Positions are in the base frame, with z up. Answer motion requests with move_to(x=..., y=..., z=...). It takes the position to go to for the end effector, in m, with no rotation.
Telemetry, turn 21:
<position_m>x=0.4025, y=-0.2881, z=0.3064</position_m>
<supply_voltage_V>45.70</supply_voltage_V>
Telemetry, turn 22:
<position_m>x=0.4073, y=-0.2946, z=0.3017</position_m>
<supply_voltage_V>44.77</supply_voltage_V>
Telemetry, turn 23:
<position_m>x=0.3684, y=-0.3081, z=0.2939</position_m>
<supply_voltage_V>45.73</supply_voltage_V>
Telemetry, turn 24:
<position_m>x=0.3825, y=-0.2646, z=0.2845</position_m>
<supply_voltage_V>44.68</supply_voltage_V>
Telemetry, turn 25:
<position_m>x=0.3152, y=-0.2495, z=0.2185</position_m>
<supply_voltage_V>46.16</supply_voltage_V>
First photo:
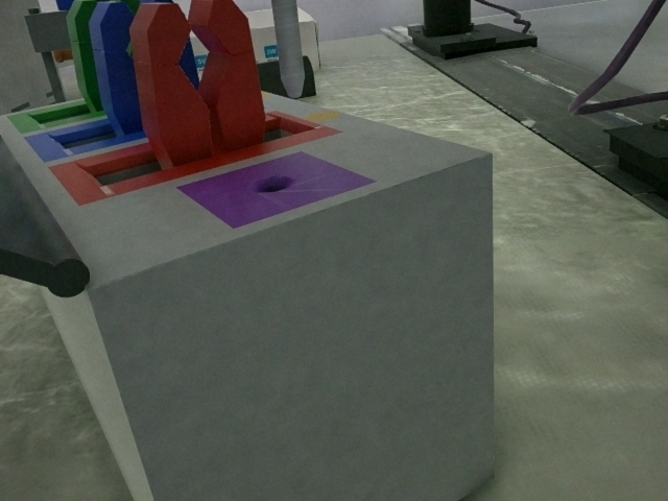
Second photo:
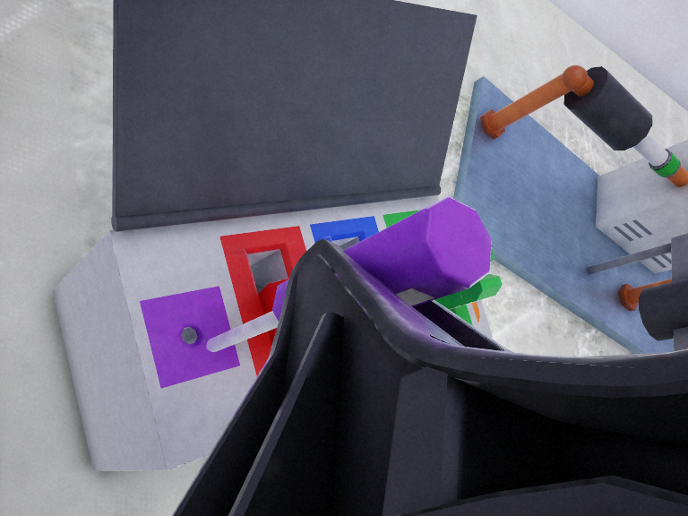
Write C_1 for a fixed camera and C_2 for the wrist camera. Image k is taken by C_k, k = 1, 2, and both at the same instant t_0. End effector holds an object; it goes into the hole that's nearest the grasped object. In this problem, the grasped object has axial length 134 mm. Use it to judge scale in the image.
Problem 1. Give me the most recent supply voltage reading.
46.16 V

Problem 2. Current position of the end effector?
x=0.3152, y=-0.2495, z=0.2185
